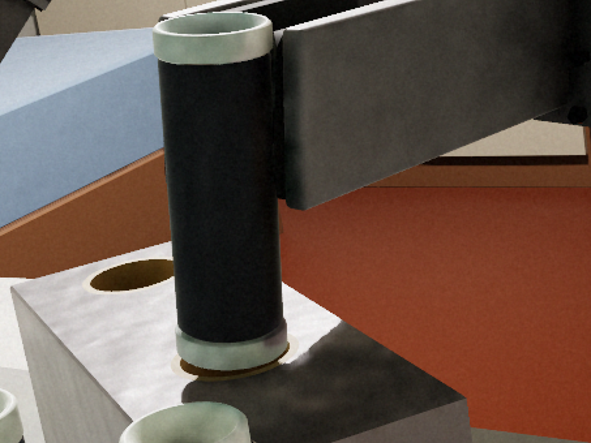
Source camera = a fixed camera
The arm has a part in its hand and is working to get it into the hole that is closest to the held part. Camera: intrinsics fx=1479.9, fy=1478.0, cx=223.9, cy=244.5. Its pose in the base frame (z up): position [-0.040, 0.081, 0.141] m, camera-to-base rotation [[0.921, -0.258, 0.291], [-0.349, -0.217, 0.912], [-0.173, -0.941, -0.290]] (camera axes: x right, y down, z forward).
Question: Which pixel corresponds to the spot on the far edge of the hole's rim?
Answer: [231, 335]

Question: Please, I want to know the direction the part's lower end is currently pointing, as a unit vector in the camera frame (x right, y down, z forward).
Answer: [0.06, 0.94, 0.34]

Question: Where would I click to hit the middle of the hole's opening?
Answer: [234, 354]

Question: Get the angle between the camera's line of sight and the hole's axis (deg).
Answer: 69 deg

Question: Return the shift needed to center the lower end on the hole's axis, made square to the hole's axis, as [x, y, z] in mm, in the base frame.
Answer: [2.7, 7.7, 0.0]

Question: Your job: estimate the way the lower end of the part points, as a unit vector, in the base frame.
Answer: [-0.09, 0.09, -0.99]

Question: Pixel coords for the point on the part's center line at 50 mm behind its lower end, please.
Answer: [214, 67]

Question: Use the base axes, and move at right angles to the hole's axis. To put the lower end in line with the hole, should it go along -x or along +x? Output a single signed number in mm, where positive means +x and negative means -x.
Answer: 2.7

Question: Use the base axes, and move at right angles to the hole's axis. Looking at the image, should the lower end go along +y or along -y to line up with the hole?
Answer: +y

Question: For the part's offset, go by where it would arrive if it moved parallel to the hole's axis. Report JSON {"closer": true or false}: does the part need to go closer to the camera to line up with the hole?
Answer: {"closer": false}

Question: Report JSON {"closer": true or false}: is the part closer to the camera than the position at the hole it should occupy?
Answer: {"closer": true}

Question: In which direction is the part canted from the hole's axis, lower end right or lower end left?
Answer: Left

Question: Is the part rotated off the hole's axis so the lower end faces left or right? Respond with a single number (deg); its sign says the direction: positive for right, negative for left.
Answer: -6

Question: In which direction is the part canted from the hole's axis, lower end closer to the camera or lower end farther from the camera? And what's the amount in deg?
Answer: Farther, 3 deg

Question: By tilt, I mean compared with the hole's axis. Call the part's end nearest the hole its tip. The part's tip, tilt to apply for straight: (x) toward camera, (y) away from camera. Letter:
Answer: x

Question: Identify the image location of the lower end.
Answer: [232, 347]

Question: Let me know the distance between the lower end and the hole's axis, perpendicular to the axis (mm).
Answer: 8.2 mm
